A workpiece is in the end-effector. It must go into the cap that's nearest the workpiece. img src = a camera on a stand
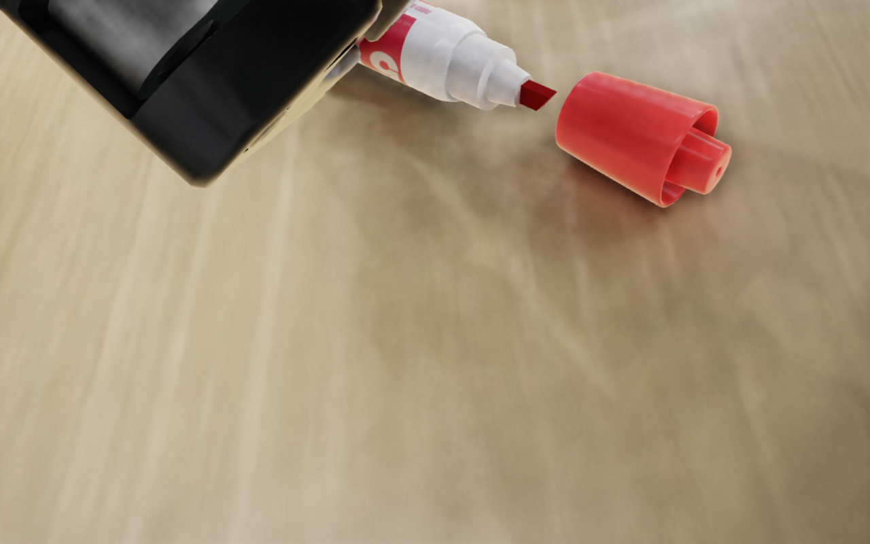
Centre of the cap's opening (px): [579, 110]
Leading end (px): [552, 100]
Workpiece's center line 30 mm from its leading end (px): [431, 47]
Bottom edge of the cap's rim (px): [563, 145]
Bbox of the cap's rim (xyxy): [558, 74, 600, 144]
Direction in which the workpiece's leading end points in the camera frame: [0.76, 0.47, -0.44]
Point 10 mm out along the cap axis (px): [536, 91]
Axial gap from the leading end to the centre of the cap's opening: 4.6 mm
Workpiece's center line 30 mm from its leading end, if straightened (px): [433, 48]
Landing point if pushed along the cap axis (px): [573, 109]
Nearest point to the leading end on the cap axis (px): [559, 101]

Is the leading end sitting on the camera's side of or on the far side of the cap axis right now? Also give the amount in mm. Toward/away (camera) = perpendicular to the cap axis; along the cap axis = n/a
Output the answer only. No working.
Camera's side, 2.8 mm

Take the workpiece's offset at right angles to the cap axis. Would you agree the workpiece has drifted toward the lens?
Yes
